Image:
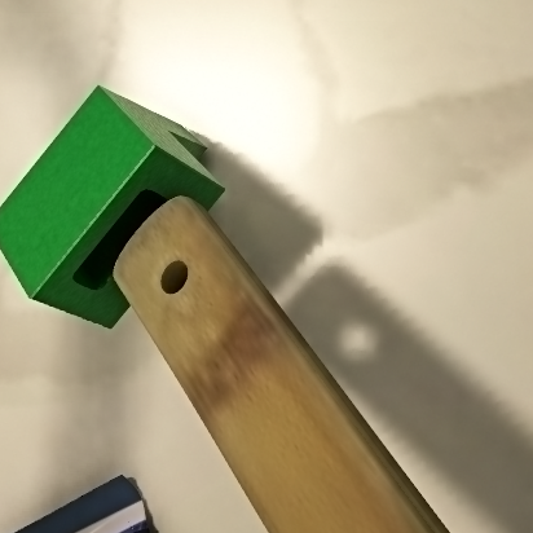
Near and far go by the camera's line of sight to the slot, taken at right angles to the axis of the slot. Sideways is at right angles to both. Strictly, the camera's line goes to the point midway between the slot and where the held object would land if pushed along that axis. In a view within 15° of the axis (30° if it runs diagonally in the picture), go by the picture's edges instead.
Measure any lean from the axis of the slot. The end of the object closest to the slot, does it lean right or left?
It leans right.

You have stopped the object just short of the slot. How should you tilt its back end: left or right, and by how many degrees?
Right, 4°

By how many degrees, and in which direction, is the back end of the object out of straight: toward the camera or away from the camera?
5°, toward the camera

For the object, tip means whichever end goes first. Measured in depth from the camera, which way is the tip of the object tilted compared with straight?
Away from the camera

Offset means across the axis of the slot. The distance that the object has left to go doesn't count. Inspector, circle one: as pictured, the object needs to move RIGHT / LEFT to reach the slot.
Left
